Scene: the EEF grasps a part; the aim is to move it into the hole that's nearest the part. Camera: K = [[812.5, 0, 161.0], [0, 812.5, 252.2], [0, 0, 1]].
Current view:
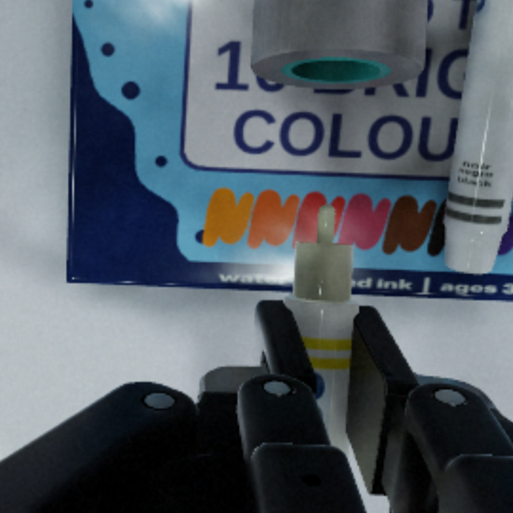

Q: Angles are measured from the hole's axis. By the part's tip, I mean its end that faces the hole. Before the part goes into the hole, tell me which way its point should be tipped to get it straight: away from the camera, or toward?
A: Away

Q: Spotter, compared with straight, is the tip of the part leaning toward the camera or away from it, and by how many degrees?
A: Toward the camera, 4°

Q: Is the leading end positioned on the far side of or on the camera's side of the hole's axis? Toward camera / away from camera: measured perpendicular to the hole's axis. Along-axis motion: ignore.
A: Camera's side

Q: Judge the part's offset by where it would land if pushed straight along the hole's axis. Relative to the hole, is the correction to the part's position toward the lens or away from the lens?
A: Away from the lens

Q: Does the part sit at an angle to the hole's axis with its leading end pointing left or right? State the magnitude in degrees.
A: Right, 1 deg

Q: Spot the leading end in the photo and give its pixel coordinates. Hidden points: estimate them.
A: [327, 204]

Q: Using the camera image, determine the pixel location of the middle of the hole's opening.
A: [335, 71]

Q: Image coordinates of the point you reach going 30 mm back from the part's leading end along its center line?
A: [317, 352]

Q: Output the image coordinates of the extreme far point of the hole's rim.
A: [334, 81]

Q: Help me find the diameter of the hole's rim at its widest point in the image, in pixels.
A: 89 px

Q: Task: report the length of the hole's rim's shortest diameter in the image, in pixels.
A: 21 px

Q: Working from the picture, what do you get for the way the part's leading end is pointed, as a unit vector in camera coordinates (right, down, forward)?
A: [0.05, -1.00, -0.06]

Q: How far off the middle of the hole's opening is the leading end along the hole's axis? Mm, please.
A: 28 mm

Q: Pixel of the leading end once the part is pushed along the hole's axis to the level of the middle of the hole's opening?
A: [334, 67]
